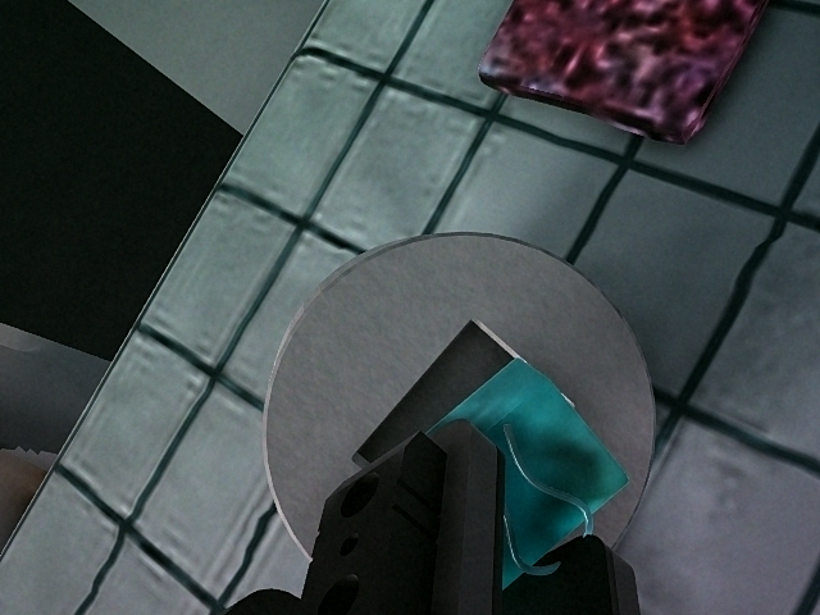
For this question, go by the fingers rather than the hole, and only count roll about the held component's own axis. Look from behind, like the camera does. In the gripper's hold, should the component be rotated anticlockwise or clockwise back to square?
It should be rotated anticlockwise by 9 degrees.
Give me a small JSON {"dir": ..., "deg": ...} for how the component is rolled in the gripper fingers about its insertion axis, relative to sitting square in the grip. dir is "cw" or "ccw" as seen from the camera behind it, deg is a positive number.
{"dir": "cw", "deg": 9}
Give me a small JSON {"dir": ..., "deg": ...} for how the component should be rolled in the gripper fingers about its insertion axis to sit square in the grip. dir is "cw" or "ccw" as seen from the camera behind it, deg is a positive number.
{"dir": "ccw", "deg": 9}
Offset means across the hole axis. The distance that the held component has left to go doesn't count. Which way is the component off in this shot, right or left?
It's off to the right.
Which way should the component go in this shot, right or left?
It should go left.
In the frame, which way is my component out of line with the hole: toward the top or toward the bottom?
bottom
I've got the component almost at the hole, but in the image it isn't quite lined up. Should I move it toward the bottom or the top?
top
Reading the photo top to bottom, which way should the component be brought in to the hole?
Toward the top
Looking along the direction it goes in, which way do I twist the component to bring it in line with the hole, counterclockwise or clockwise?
Twist it 10° counterclockwise.
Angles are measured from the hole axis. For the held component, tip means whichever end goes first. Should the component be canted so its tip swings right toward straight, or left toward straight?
Right
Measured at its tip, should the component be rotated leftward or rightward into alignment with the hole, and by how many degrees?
Rightward, 7°
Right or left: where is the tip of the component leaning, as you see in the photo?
left
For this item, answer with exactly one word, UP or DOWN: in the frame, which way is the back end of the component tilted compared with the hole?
DOWN
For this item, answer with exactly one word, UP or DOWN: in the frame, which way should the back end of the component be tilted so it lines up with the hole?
UP
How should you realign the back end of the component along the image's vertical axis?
Tilt it up
